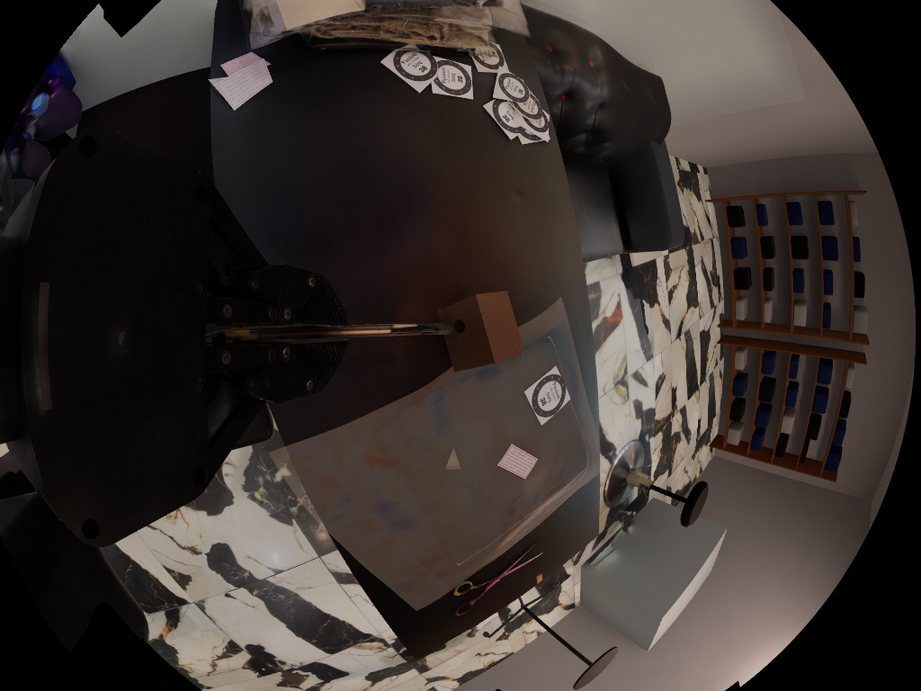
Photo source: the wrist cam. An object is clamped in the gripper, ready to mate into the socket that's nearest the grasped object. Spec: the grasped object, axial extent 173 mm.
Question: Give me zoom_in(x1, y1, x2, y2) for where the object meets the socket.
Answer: zoom_in(380, 280, 480, 380)
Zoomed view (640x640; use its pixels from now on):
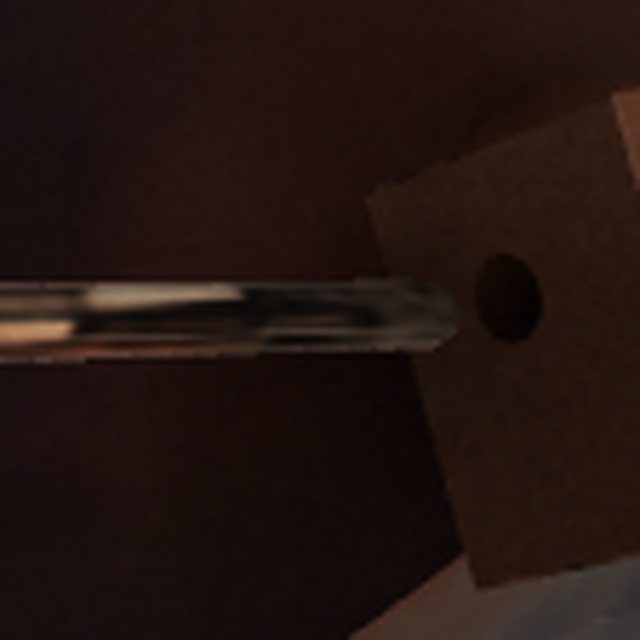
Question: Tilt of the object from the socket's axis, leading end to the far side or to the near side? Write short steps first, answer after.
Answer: If it were straight, the object would be seen about 44° from end-on
It's seen about 51° from end-on
Its back end leans 51 - 44 = 7° to the far side, so its leading end points to the near side
Answer: Near side
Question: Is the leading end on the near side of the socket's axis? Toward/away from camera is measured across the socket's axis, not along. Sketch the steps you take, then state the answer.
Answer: Leading end at (445, 313), socket at (507, 298)
Gap along the axis ≈ 8.4 mm
Pushed straight in, it lands at (492, 303)
Its miss has a component of 15.9 px to the far side
Scale that way ≈ 6.09 px/mm
Offset = 15.9 / 6.09 = 2.6 mm
Answer: No
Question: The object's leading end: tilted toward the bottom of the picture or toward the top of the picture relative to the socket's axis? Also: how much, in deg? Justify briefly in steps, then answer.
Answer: Leading end at (445, 313)
50 mm back along its center line: (77, 322)
If it were straight, that would be at (121, 386)
The difference has a component of 73.3 px toward the top of the picture
At about 9.63 px/mm, that's 73.3 / 9.63 = 7.6 mm
Its back end leans asin(7.6 / 50) = 9° that way, so its leading end points toward the bottom of the picture
Answer: Down, 9°
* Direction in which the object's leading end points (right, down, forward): [0.76, -0.05, 0.65]
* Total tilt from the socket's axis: 11°
